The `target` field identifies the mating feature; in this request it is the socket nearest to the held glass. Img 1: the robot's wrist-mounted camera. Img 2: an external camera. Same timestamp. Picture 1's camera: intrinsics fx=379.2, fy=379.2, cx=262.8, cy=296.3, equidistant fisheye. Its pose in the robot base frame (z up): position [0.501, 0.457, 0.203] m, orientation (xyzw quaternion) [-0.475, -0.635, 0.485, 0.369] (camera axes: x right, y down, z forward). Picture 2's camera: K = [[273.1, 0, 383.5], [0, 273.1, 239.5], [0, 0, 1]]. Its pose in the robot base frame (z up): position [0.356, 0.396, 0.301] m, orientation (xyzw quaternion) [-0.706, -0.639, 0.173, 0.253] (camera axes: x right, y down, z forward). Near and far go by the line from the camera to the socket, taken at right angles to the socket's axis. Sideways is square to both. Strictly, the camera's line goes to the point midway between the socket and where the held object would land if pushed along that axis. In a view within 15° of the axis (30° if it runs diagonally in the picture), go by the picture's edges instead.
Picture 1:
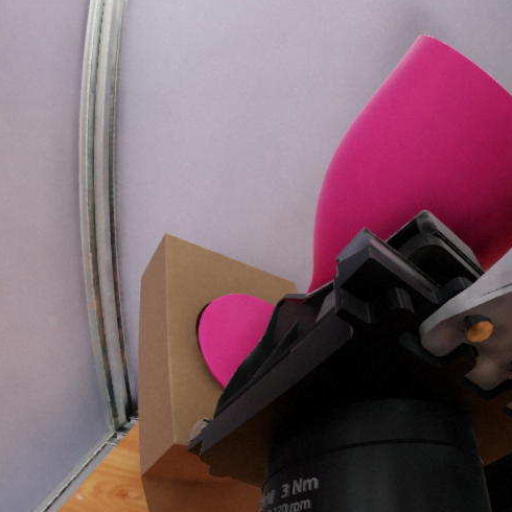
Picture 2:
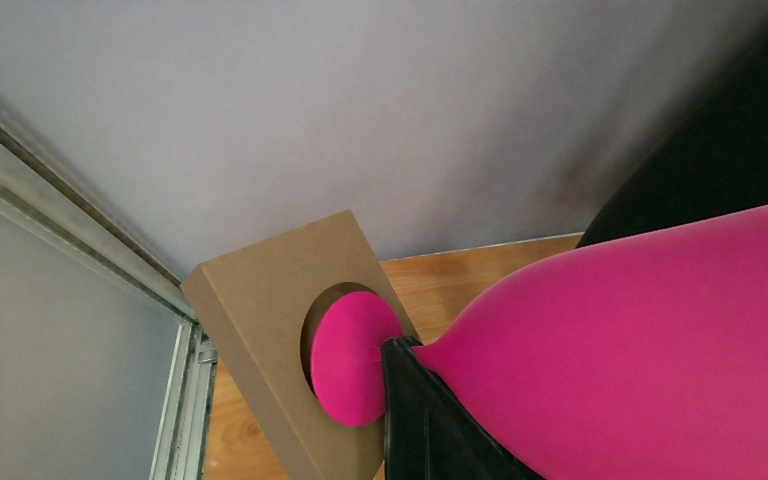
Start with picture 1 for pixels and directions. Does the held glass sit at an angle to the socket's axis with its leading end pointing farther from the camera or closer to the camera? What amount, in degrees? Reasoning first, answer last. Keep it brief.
If it were straight, the held glass would be seen about 53° from end-on
It's seen about 47° from end-on
Its back end leans 53 - 47 = 6° closer to the camera, so its leading end points farther from the camera
Final answer: 6° farther
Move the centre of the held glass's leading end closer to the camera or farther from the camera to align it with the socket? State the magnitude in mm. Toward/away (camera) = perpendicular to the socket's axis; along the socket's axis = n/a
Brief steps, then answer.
Picture 1: leading end at (260, 350), socket at (258, 350)
Picture 2: leading end at (363, 353), socket at (357, 342)
Let g be the gap along the axis, d the offset away from picture 1's camera, and s the offset to the right in picture 1
s ≈ 0.8 mm
In picture 1 it looks 0.7 mm out along the axis: 0.8 g + 0.61 d = 0.7
In picture 2 it looks 6.8 mm across the axis (down is positive): -0.97 d + 0.26 s = 6.8
Solving: g = 6.1 mm, d = -6.8 mm
Final answer: 6.8 mm farther
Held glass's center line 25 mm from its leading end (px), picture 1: (286, 326)
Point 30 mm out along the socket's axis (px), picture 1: (288, 318)
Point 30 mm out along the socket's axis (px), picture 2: (389, 336)
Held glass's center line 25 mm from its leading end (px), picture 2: (393, 354)
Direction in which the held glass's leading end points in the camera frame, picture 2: [-0.72, 0.24, 0.65]
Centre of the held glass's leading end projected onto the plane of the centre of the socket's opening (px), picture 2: (357, 354)
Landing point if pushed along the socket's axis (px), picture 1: (254, 357)
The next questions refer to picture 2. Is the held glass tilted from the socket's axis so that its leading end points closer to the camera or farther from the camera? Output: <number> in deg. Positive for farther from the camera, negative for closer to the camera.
-1
